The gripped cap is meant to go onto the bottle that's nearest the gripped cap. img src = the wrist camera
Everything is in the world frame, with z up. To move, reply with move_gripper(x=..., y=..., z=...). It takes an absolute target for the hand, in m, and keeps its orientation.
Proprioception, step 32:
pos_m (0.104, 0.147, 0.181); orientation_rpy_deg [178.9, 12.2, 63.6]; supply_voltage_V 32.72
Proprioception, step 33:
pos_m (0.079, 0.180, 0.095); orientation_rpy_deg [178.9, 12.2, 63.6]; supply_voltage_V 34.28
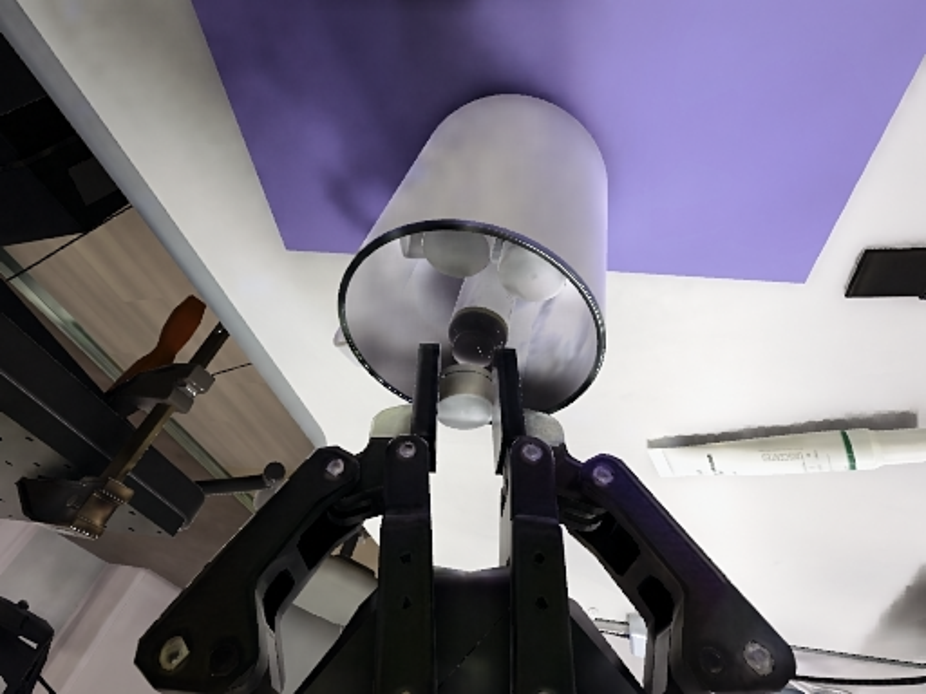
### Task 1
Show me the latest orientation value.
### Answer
[178.9, 12.2, 63.6]
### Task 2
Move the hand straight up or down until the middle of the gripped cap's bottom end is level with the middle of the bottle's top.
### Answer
move_gripper(x=0.079, y=0.180, z=0.079)
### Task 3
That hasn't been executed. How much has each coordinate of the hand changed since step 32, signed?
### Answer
(-0.025, 0.033, -0.086)
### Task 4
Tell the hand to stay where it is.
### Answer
move_gripper(x=0.079, y=0.180, z=0.095)
